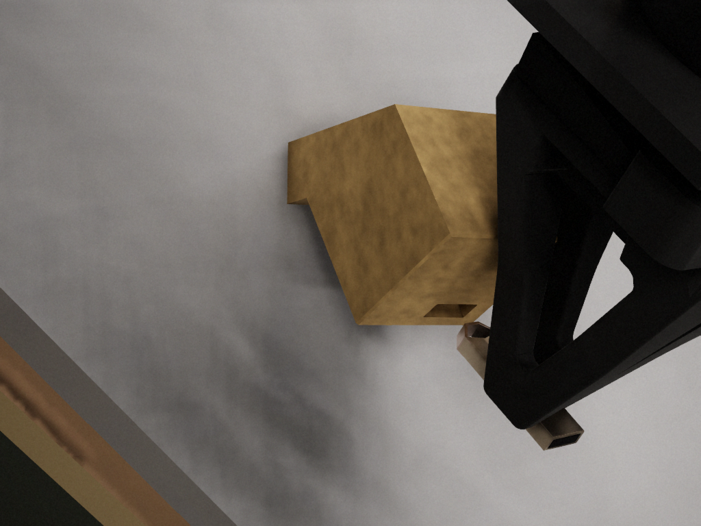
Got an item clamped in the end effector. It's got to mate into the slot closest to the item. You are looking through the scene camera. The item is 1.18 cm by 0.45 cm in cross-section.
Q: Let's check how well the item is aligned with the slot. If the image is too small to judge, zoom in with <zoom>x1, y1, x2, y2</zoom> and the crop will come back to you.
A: <zoom>360, 220, 610, 470</zoom>
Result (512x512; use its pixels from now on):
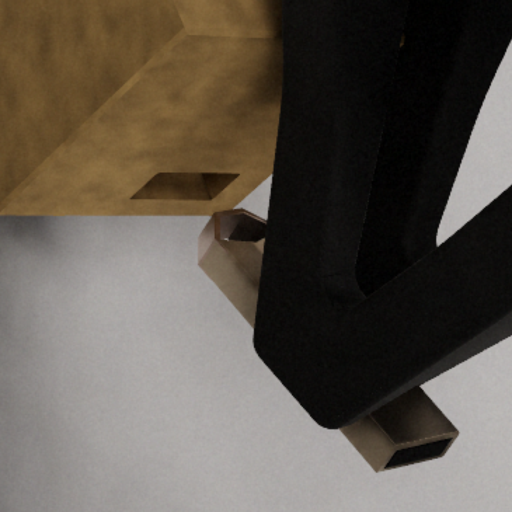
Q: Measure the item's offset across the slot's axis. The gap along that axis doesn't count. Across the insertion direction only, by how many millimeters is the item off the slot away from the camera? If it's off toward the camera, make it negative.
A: +1.7 mm
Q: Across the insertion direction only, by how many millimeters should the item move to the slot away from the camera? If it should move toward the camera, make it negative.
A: -1.7 mm
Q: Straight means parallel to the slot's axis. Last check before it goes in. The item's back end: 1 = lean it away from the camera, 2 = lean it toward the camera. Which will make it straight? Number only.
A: 1
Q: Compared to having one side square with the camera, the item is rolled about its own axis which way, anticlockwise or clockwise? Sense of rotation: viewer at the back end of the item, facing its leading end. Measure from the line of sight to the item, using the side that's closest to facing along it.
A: Anticlockwise
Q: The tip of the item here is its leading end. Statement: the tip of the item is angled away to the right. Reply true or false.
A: false
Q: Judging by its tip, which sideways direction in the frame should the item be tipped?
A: Right
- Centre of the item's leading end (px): [219, 222]
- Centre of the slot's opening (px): [185, 186]
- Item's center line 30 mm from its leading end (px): [377, 405]
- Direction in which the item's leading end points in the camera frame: [-0.56, -0.67, 0.48]
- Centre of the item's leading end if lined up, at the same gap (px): [201, 224]
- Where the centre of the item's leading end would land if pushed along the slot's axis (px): [203, 185]
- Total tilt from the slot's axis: 16.6 deg
